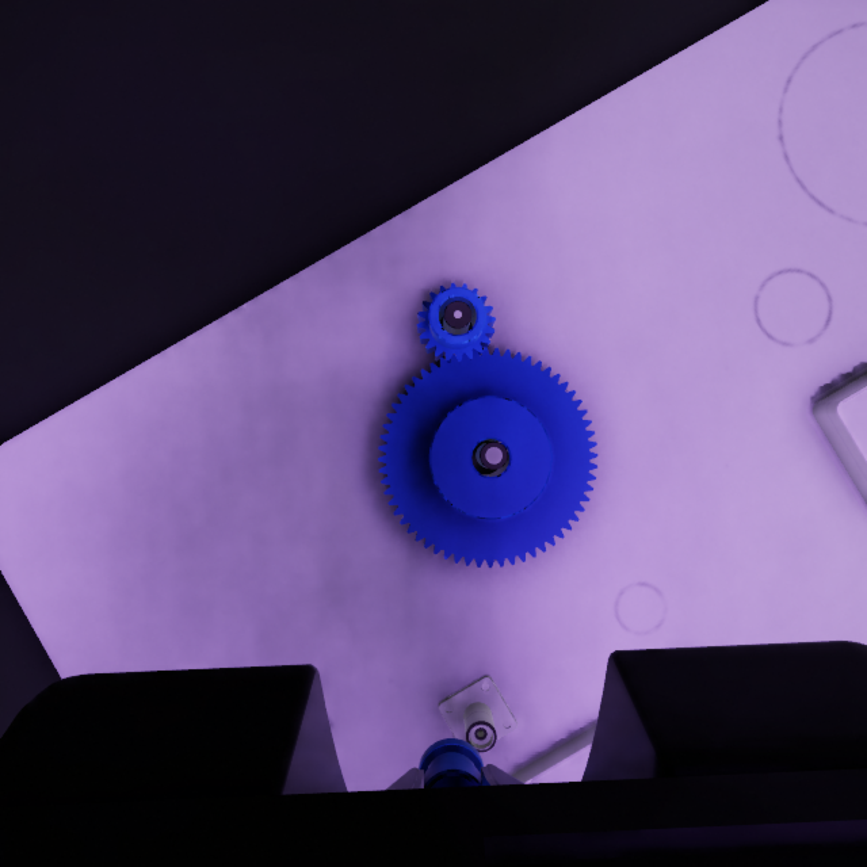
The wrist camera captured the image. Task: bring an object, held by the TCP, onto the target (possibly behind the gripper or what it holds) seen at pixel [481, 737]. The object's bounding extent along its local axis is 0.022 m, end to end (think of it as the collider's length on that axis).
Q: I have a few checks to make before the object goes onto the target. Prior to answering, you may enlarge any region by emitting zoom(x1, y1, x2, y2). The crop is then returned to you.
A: zoom(330, 650, 530, 850)
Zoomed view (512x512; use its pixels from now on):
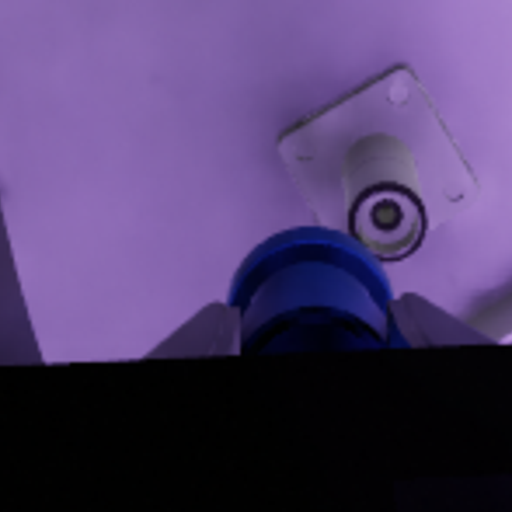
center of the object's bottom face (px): x=310, y=309
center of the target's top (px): x=387, y=223
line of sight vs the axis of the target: 22.0°
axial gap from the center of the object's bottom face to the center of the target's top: 33.4 mm
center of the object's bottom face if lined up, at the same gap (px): x=413, y=378
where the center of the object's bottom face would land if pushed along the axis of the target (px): x=302, y=166

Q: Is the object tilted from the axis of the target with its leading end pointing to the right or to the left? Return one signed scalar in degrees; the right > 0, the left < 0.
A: -0.2

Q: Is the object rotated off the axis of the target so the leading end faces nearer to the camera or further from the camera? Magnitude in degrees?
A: further, 0.1°

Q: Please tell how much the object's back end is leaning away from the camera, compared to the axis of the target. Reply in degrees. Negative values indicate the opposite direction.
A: -0.1

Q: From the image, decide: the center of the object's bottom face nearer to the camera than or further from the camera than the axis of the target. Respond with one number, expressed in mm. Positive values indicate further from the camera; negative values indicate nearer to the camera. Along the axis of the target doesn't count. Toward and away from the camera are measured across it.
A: -6.9
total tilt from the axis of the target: 0.2°
